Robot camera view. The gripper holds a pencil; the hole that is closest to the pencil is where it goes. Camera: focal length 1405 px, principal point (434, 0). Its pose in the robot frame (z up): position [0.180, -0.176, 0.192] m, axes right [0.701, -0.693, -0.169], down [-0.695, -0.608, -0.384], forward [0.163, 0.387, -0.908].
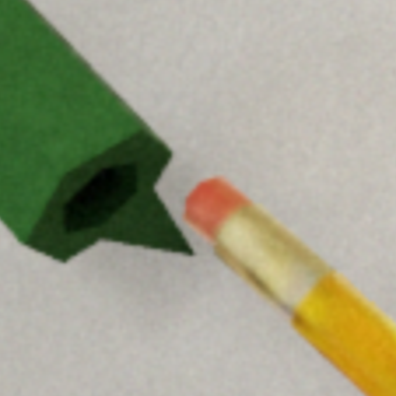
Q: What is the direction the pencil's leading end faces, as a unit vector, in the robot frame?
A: [-0.06, 1.00, 0.06]
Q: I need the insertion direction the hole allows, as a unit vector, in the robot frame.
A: [0.00, 1.00, 0.00]
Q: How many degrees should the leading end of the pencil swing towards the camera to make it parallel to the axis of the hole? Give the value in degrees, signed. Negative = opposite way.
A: -3
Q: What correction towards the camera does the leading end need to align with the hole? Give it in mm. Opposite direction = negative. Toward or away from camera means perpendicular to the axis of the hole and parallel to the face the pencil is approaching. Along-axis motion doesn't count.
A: -0.6
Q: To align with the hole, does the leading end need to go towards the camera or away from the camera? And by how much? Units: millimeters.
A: away, 0.6 mm
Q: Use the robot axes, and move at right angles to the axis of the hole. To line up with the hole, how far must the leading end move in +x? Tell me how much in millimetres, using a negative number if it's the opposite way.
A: -8.5
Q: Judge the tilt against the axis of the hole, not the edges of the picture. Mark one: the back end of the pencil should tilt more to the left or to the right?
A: left
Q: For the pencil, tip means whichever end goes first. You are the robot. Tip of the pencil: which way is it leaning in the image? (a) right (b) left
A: b
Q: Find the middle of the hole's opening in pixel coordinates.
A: (101, 197)
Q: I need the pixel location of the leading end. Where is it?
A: (197, 192)
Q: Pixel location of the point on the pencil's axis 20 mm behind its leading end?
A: (320, 304)
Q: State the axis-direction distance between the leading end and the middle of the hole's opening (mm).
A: 8.2 mm
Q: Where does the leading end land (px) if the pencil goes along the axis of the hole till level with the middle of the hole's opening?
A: (154, 147)
